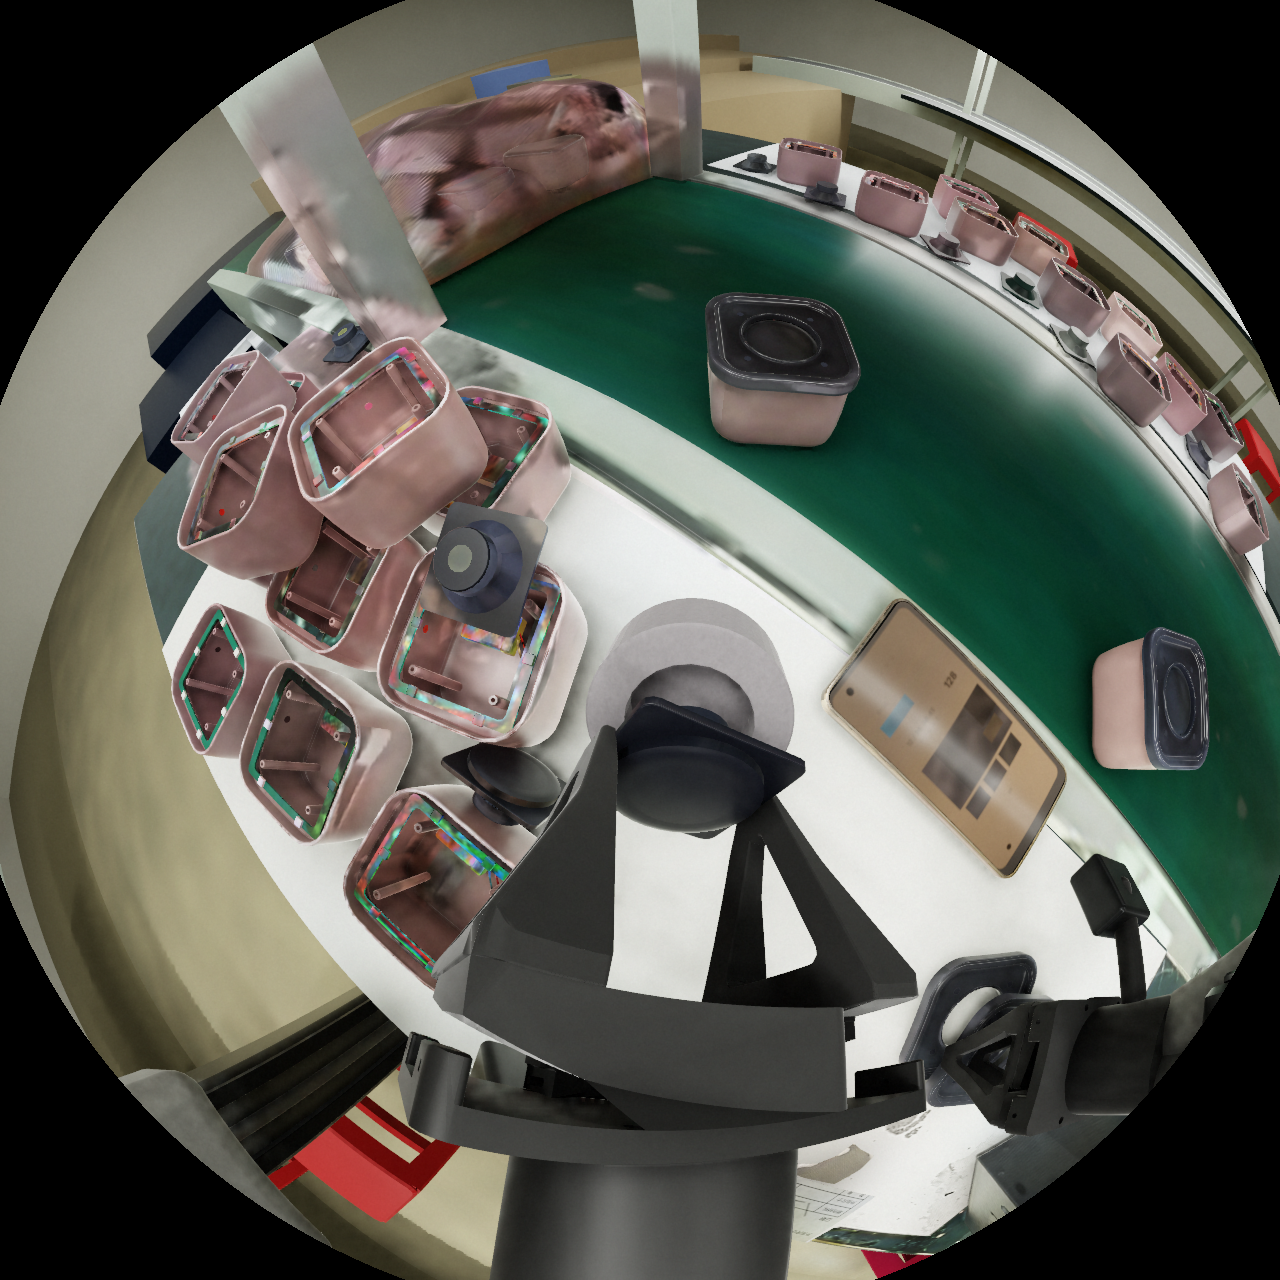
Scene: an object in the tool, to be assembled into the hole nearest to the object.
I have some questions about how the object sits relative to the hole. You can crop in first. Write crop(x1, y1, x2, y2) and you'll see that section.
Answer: crop(590, 580, 810, 800)
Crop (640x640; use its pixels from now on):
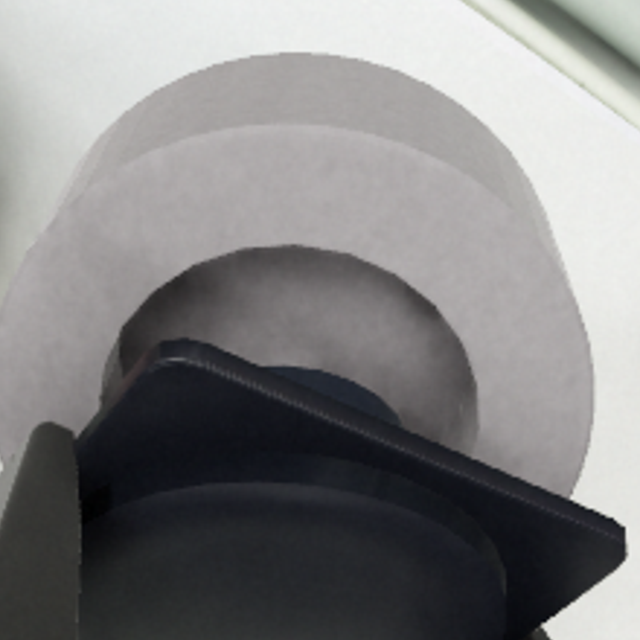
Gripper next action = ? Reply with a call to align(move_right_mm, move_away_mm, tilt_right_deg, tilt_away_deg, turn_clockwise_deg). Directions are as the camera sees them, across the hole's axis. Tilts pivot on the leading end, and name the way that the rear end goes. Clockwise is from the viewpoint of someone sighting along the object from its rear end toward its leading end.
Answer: align(0.3, 0.0, -2, -19, 0)
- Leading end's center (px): [282, 447]
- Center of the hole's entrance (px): [288, 421]
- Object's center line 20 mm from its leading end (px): [273, 597]
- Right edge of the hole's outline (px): [478, 436]
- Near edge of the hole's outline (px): [304, 245]
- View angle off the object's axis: 50°
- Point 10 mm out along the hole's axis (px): [283, 467]
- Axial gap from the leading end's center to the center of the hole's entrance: 0.58 cm
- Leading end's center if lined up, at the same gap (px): [285, 447]
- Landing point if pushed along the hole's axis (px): [285, 421]
